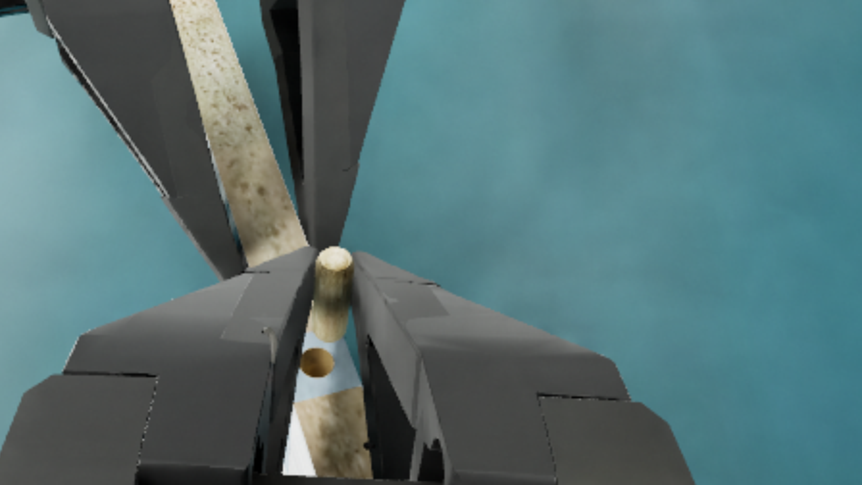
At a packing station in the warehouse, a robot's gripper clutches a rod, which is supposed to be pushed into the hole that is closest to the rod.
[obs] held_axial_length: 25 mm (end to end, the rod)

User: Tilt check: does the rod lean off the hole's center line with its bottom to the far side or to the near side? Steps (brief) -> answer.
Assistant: If it were straight, the rod would be seen about 33° from end-on
It's seen about 37° from end-on
Its upper end leans 37 - 33 = 4° to the far side, so its bottom points to the near side
So: near side

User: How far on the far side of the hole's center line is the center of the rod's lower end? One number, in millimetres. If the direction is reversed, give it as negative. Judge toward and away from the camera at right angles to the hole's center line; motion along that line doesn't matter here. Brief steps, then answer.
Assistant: Bottom at (328, 331), hole at (316, 362)
Gap along the axis ≈ 5.6 mm
Pushed straight in, it lands at (327, 344)
Its miss has a component of 19.2 px to the far side
Scale that way ≈ 3.72 px/mm
Offset = 19.2 / 3.72 = 5.2 mm
So: 5.2
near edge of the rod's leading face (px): (327, 345)
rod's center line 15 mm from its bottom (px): (332, 289)
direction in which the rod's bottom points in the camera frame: [-0.04, 0.64, 0.77]
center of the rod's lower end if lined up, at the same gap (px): (317, 349)
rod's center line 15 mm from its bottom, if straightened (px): (332, 292)
